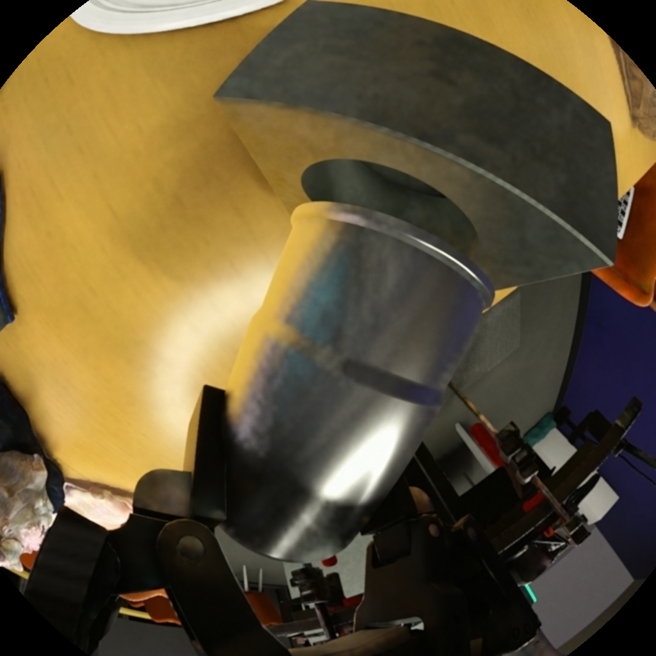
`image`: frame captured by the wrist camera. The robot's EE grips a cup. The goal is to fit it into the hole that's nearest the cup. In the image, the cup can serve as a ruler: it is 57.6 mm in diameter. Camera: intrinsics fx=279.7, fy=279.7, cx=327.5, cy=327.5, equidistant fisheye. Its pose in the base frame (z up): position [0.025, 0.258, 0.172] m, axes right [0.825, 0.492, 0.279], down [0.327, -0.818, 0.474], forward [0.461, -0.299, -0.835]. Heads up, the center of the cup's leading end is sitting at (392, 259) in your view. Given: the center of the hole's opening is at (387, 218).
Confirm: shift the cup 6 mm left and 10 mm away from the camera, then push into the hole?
Yes. It's already straight, so go ahead.
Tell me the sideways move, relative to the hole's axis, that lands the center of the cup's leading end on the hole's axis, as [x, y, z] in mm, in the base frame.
[0.3, -3.3, -11.5]
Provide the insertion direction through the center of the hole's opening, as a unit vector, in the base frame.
[0.00, 0.96, -0.28]
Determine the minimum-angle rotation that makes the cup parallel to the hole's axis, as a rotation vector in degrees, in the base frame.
[-1, 0, 0]
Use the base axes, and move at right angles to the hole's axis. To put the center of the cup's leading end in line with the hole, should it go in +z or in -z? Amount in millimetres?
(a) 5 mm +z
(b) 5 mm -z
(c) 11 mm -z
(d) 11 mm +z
c
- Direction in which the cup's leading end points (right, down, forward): [0.41, -0.91, -0.07]
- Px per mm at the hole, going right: 3.2
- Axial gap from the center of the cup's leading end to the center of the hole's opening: 15 mm
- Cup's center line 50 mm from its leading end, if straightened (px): (319, 425)
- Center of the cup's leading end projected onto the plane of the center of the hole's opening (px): (410, 213)
